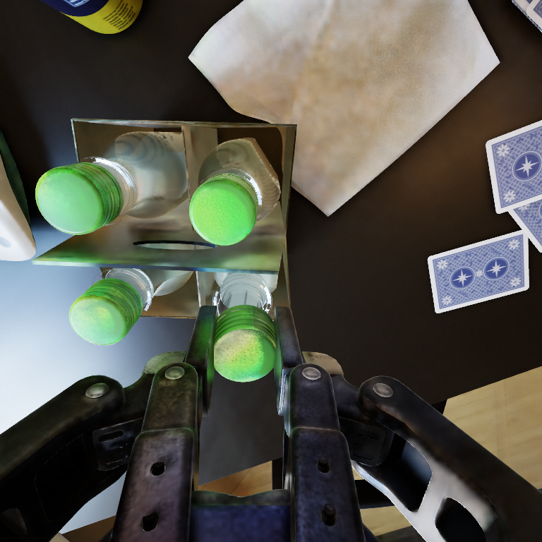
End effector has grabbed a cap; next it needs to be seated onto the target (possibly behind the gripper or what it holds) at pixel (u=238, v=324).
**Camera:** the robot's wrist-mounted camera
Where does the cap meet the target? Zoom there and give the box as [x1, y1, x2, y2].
[190, 290, 290, 390]
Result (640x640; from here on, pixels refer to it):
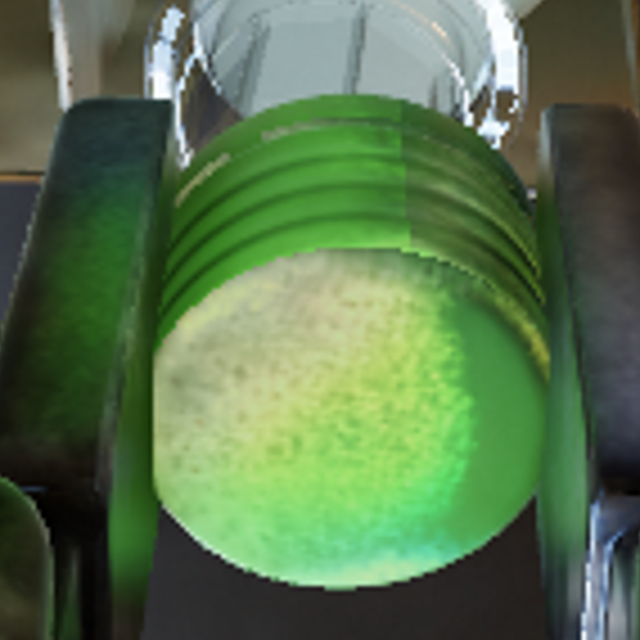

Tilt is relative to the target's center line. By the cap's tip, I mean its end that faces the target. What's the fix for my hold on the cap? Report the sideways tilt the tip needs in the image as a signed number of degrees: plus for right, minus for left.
5°
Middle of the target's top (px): (312, 220)
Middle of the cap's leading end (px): (346, 258)
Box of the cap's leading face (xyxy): [149, 89, 539, 415]
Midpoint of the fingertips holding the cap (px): (355, 228)
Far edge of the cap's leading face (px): (322, 415)
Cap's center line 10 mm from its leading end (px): (349, 351)
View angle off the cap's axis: 35 deg
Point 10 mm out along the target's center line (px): (298, 305)
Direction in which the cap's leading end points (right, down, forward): [-0.09, -0.41, 0.91]
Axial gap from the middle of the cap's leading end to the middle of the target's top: 4.9 mm
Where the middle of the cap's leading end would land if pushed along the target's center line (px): (352, 219)
